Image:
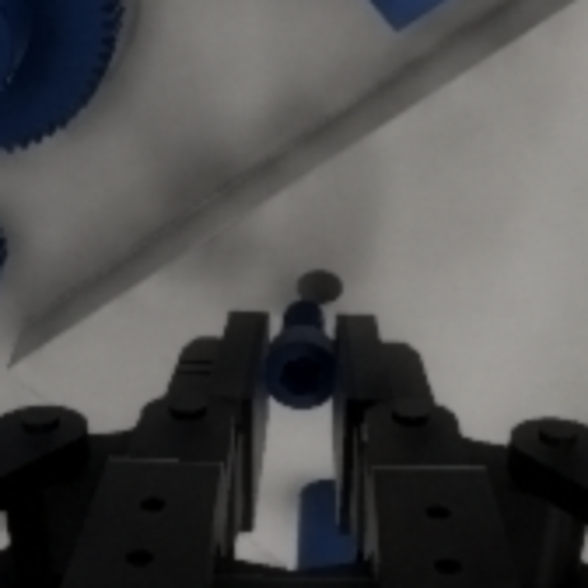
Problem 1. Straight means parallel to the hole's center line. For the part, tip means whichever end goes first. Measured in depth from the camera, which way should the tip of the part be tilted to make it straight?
Toward the camera
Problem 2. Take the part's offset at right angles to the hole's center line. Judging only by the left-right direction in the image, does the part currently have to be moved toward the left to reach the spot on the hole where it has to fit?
No
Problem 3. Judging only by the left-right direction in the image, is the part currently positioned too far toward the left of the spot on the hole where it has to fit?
Yes
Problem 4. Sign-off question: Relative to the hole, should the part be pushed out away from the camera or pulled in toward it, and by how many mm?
In toward the camera, 4.8 mm
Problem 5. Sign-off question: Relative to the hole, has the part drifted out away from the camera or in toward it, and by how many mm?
Out away from the camera, 4.8 mm
